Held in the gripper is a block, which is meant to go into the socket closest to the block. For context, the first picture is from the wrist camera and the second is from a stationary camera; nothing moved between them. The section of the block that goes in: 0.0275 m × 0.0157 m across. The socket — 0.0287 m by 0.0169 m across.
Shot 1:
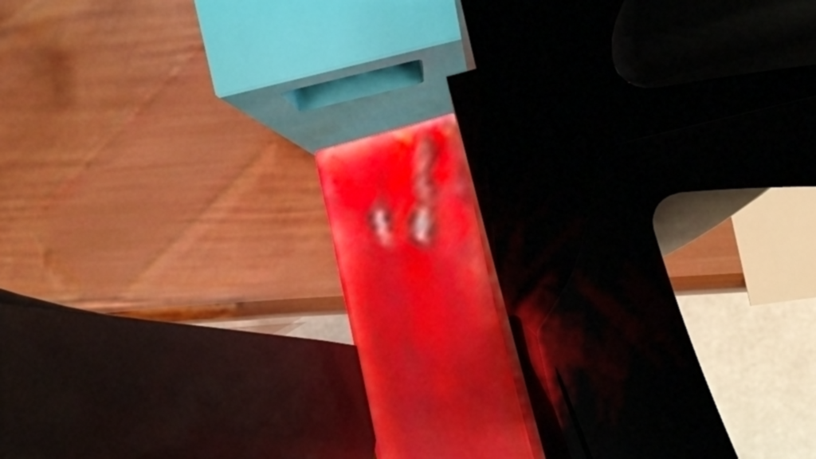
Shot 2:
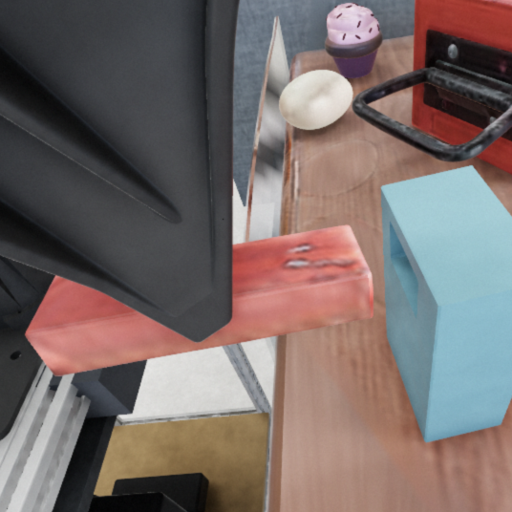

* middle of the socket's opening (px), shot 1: (356, 87)
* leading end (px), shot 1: (392, 137)
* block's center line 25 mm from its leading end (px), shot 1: (420, 265)
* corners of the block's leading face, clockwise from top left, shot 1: (311, 149), (457, 108), (466, 127), (340, 161)
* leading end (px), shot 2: (362, 269)
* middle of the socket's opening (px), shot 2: (402, 268)
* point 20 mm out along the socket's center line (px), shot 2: (340, 283)
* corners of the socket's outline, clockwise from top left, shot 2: (389, 219), (418, 281), (416, 320), (390, 259)
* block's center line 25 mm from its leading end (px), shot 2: (276, 284)
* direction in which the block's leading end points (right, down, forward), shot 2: [0.98, -0.18, 0.07]
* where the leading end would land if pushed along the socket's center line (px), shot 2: (408, 258)
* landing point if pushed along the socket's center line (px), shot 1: (377, 68)
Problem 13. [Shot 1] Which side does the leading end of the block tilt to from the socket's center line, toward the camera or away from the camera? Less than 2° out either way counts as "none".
away
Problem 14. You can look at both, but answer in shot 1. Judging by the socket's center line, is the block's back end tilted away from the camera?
no
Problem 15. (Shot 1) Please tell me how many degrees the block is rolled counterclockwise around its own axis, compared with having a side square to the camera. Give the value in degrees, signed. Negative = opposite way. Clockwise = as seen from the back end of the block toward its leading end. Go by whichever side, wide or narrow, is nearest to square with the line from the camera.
11
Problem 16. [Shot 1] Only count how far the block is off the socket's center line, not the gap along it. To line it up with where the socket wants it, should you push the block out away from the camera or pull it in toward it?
Push out
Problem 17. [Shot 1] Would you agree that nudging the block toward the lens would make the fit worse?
Yes
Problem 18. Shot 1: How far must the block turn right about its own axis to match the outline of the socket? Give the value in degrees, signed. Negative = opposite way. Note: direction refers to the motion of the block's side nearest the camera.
9
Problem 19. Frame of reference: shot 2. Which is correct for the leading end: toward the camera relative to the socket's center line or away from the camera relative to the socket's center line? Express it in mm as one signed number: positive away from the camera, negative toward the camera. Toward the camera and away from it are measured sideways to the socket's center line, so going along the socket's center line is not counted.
-10
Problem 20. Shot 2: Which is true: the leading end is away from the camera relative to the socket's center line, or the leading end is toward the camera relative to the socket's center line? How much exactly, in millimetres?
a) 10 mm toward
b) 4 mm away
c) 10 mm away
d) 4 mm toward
a
